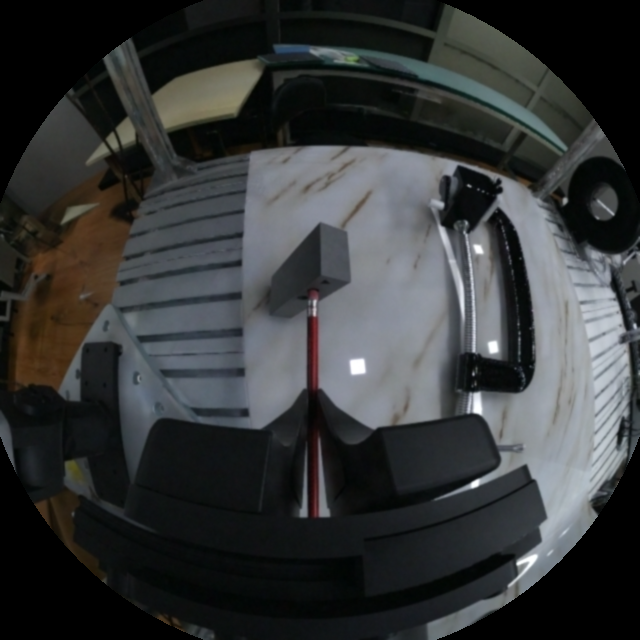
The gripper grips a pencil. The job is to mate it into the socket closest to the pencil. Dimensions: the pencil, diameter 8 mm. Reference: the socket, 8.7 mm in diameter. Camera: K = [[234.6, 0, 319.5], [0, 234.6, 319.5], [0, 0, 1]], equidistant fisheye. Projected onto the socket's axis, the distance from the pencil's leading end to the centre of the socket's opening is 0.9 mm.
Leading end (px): x=312, y=291
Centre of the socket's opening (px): x=313, y=290
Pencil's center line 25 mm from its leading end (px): x=312, y=325
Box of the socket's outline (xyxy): [306, 288, 319, 293]
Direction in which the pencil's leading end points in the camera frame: [-0.01, -0.94, 0.33]
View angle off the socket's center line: 67°
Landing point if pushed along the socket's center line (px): x=312, y=290
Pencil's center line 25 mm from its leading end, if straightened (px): x=313, y=326
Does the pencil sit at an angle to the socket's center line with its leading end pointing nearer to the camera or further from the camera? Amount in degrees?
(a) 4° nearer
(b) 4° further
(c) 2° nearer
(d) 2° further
b
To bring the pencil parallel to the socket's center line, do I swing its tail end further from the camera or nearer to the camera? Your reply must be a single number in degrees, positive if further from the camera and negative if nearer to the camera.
+4
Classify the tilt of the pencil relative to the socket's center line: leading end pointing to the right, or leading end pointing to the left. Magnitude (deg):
Right, 1°
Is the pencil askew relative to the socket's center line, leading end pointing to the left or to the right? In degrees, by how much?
Right, 1°
